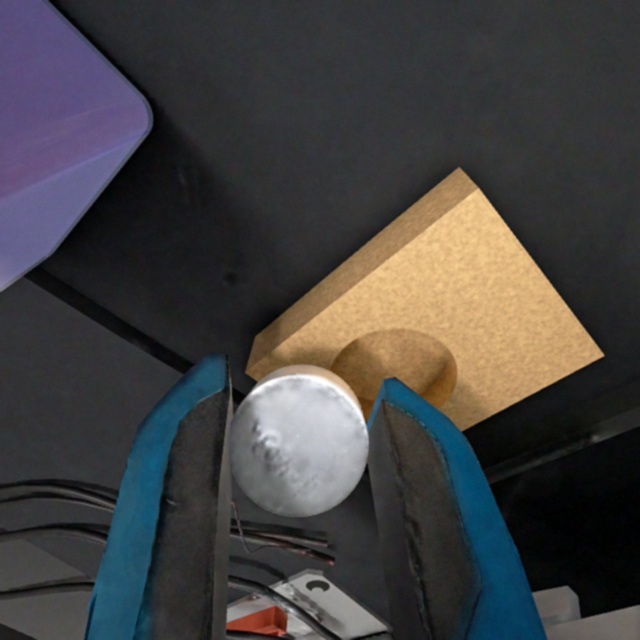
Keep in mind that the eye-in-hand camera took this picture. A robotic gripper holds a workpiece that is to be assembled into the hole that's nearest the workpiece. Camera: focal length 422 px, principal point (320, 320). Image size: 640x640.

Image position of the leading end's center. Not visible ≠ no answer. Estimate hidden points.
(301, 426)
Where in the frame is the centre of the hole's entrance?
(392, 380)
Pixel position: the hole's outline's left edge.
(328, 381)
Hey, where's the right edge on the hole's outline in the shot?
(457, 379)
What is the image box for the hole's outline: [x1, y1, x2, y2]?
[328, 328, 457, 424]
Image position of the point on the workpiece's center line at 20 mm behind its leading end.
(298, 443)
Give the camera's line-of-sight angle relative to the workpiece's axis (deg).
13°
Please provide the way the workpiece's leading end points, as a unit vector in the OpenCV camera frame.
[0.01, 0.03, 1.00]
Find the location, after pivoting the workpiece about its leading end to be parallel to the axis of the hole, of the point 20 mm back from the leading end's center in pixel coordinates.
(296, 480)
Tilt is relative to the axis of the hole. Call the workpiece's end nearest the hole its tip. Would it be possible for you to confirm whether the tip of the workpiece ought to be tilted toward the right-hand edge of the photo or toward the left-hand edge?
It ought to be tilted toward the right-hand edge.
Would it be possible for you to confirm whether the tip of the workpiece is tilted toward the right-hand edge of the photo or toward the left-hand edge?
It is tilted toward the left-hand edge.
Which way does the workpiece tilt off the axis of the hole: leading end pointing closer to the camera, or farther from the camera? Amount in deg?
farther, 35°
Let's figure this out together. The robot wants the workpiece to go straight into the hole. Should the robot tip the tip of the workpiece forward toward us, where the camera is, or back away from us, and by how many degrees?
Forward toward us, 35 degrees.
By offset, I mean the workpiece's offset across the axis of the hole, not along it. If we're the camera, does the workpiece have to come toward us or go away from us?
toward us
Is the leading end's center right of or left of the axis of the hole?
left
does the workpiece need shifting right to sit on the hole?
yes
